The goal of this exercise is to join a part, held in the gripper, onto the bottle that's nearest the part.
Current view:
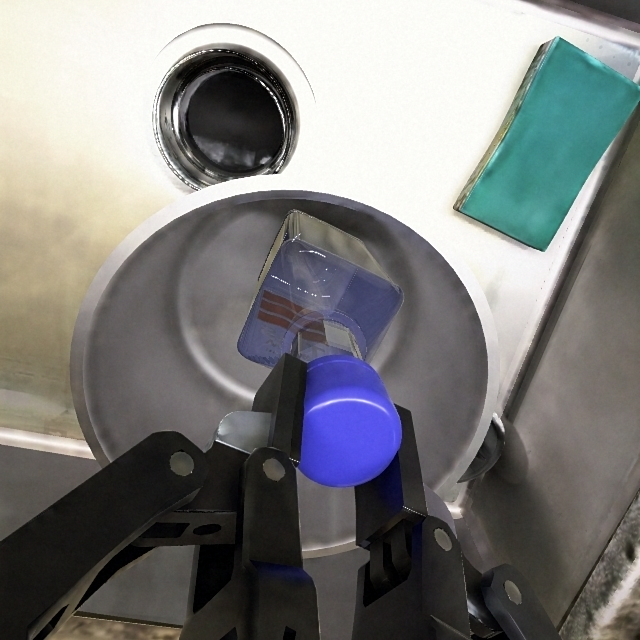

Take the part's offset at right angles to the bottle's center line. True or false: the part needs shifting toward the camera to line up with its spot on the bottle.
True

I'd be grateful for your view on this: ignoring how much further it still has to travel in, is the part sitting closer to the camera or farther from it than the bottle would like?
farther

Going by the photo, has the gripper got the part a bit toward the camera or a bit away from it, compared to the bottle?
A bit away from the camera, 3 mm.

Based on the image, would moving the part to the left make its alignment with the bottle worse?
No

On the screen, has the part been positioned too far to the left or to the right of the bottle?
It has been positioned too far to the right.

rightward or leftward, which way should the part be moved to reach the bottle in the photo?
leftward

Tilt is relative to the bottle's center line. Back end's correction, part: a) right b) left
b

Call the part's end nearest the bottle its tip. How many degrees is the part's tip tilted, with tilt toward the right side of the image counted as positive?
-4°

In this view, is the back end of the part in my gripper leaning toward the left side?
No
